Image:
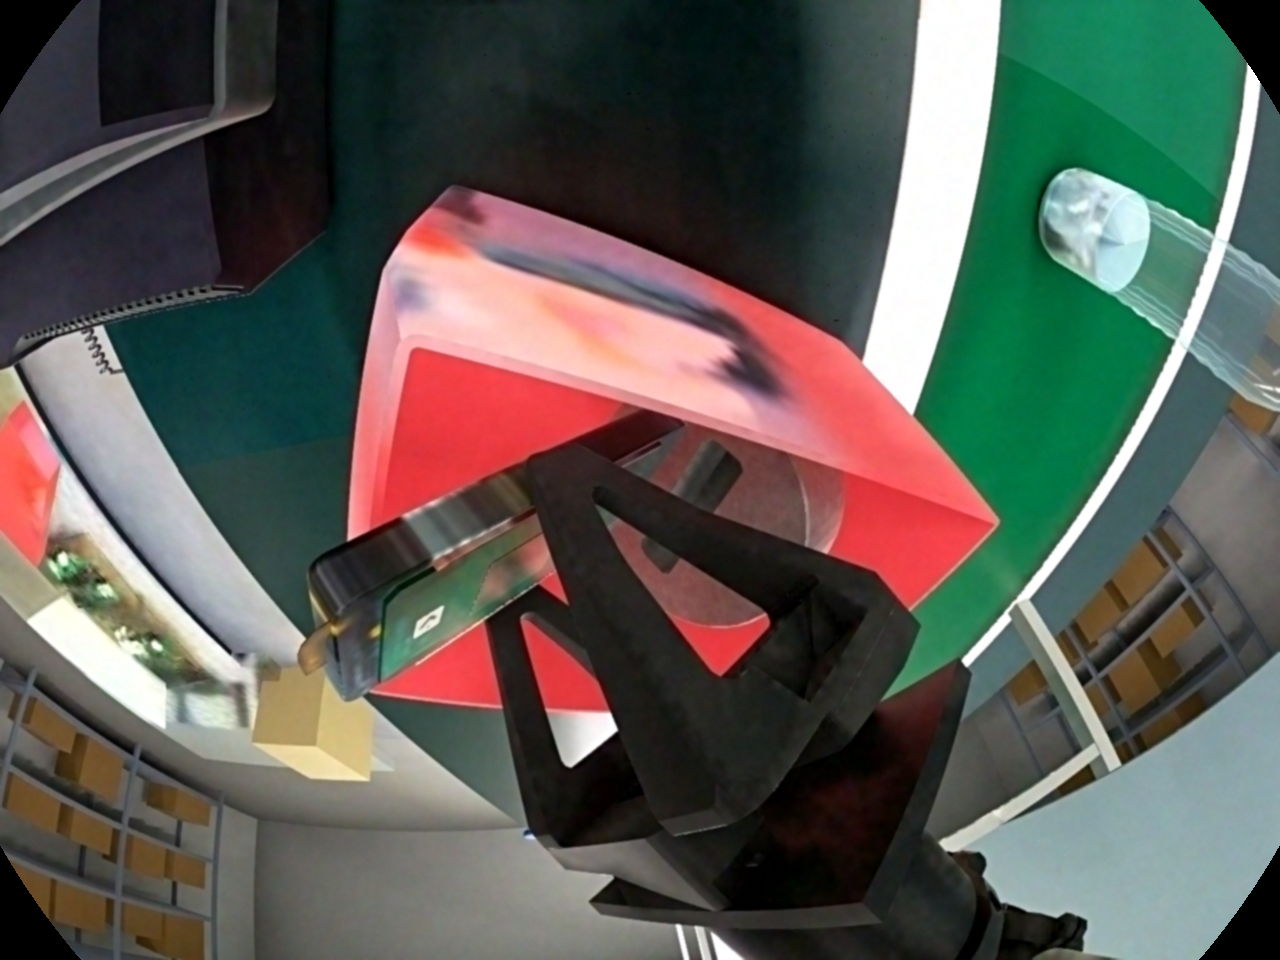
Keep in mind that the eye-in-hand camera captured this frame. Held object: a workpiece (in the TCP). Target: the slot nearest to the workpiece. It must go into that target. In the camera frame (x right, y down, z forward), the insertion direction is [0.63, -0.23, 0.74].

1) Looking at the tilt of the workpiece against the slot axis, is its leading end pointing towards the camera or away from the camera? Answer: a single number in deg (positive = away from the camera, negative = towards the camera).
1
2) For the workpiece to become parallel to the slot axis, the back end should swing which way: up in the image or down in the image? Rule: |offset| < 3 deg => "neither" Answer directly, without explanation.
Up
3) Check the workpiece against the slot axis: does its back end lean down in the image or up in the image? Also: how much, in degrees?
Down, 7 deg
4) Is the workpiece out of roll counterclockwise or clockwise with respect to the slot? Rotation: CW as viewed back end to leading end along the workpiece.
Clockwise
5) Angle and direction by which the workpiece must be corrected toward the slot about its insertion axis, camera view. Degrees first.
6° counterclockwise
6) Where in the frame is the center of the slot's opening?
(686, 511)
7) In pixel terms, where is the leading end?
(638, 468)
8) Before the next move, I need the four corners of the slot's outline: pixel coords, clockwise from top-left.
(708, 433), (745, 467), (666, 577), (637, 546)
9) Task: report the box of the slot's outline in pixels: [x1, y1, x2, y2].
[637, 433, 745, 577]
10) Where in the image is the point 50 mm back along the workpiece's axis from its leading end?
(530, 530)
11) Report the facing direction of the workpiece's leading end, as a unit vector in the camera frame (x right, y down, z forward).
[0.57, -0.34, 0.75]
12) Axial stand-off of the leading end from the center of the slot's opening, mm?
18.9 mm
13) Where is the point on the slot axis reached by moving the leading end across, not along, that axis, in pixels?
(654, 526)
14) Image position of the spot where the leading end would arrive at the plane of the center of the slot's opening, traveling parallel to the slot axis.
(672, 456)
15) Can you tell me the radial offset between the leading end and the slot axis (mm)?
20.3 mm
